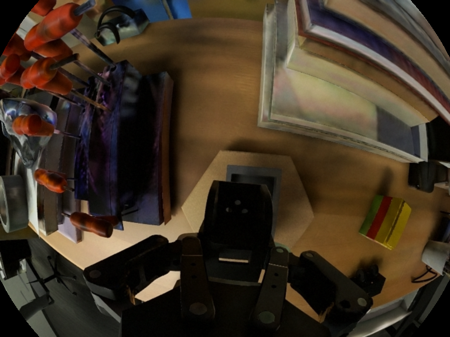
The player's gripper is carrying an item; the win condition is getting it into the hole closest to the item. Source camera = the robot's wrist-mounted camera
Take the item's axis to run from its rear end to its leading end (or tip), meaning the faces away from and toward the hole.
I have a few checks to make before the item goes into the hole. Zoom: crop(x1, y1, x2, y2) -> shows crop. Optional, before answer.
crop(140, 140, 290, 290)
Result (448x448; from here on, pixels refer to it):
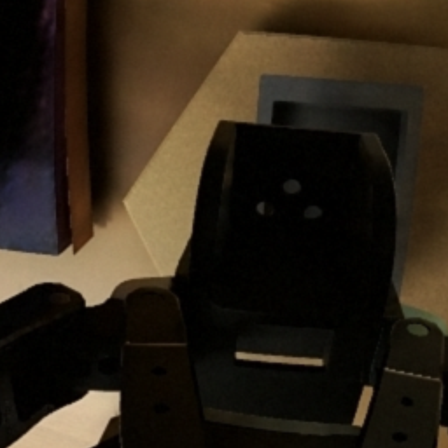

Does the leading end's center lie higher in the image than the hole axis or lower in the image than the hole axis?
Lower

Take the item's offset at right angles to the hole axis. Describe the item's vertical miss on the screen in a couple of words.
Too far down

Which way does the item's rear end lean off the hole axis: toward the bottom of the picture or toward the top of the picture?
Down

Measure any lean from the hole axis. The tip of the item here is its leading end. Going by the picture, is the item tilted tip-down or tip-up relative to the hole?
tip-up

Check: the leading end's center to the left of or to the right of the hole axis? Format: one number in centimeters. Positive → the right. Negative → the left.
-1.68

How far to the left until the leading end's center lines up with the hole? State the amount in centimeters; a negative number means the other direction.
-1.68

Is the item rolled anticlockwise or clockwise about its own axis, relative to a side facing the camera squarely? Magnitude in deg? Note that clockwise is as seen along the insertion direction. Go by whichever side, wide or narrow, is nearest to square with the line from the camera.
Clockwise, 4°

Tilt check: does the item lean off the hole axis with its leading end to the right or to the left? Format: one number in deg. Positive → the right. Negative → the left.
1

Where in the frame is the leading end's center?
(283, 252)

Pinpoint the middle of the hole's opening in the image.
(330, 222)

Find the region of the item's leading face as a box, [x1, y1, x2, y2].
[205, 118, 377, 355]

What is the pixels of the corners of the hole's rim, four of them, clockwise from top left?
(272, 99), (408, 110), (380, 331), (252, 323)

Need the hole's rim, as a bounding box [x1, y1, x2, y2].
[252, 99, 408, 331]

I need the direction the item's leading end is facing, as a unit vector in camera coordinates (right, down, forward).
[0.07, -0.20, 0.98]

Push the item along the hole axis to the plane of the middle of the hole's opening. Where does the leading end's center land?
(283, 229)
